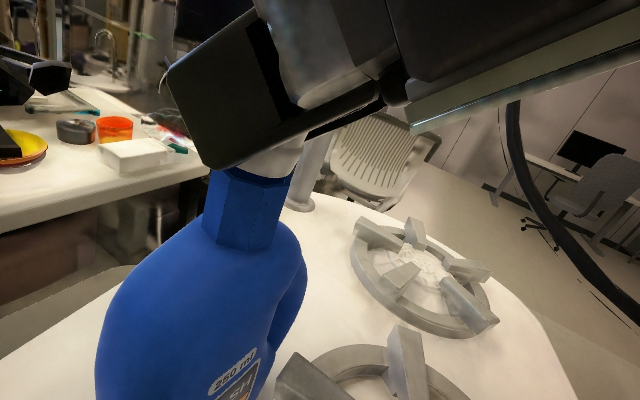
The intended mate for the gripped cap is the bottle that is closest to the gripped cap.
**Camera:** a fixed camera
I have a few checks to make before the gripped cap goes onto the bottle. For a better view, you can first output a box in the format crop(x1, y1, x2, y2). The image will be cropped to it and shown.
crop(160, 80, 340, 260)
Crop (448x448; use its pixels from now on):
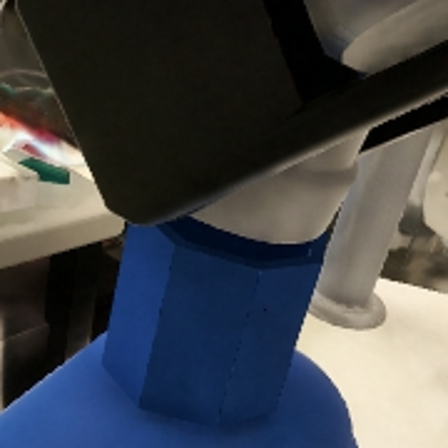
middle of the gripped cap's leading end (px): [216, 168]
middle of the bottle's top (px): [237, 219]
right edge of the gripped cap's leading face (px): [326, 221]
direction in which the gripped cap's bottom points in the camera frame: [-0.52, 0.75, 0.41]
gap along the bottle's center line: 3.4 mm
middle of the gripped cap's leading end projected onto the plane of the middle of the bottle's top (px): [209, 198]

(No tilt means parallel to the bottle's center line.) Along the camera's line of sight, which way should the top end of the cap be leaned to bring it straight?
Away from the camera

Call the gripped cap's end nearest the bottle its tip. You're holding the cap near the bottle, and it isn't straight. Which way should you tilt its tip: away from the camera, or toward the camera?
toward

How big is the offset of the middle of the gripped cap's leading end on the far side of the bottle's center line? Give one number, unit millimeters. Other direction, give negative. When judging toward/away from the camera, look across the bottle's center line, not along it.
3.6

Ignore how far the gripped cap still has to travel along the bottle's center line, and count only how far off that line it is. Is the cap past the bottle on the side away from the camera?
Yes

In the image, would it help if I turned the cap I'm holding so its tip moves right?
Yes

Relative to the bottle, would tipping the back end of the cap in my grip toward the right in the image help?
No

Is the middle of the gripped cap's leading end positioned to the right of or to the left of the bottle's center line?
left

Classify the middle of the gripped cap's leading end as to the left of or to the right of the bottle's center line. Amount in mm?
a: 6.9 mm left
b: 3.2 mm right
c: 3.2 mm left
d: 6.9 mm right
c
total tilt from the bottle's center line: 12°
